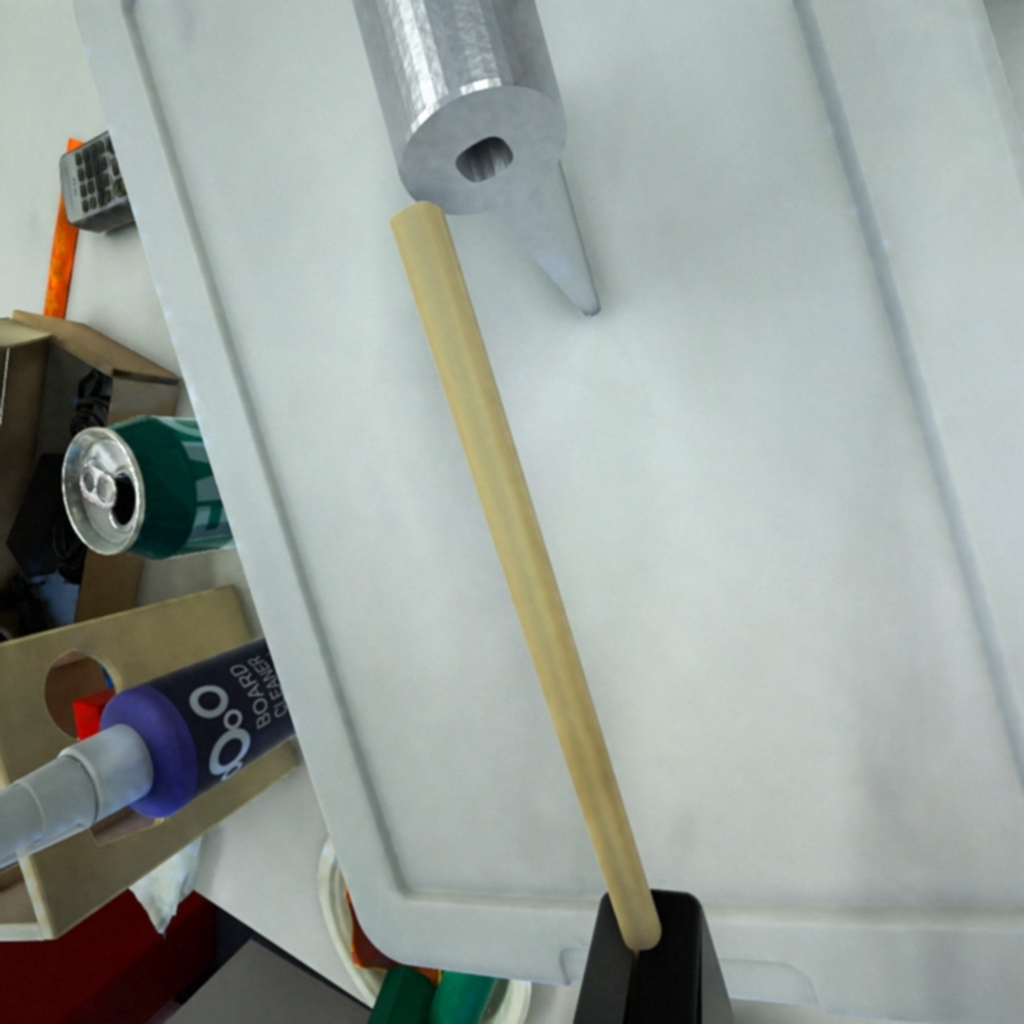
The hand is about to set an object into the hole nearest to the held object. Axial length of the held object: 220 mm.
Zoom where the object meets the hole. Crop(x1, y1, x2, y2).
crop(160, 10, 580, 430)
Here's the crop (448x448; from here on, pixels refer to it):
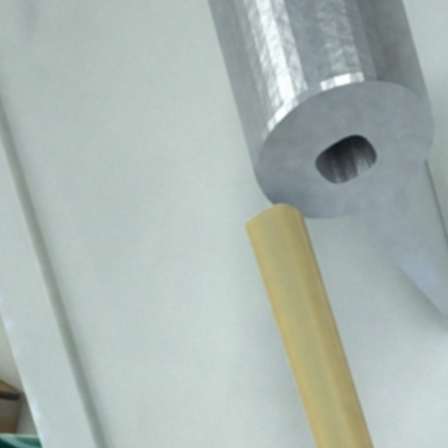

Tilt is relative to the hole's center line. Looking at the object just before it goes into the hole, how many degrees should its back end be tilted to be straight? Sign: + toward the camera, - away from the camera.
+9.0°

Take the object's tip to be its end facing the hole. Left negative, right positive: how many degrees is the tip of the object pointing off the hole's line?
-1.8°

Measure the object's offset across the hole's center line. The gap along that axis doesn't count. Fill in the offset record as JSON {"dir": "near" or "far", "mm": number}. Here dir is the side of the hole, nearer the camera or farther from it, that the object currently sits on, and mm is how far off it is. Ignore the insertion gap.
{"dir": "near", "mm": 4.1}

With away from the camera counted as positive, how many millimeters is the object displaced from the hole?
-4.1 mm

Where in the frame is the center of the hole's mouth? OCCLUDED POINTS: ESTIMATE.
[346, 160]

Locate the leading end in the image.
[273, 218]

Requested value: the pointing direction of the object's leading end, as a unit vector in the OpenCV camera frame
[-0.30, -0.94, -0.15]

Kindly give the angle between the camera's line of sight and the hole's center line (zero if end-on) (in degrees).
55.6 degrees

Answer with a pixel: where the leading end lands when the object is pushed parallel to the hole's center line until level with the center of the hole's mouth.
[256, 158]

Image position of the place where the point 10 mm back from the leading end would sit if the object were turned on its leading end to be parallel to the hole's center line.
[300, 318]

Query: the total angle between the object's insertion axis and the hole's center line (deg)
9.2 degrees
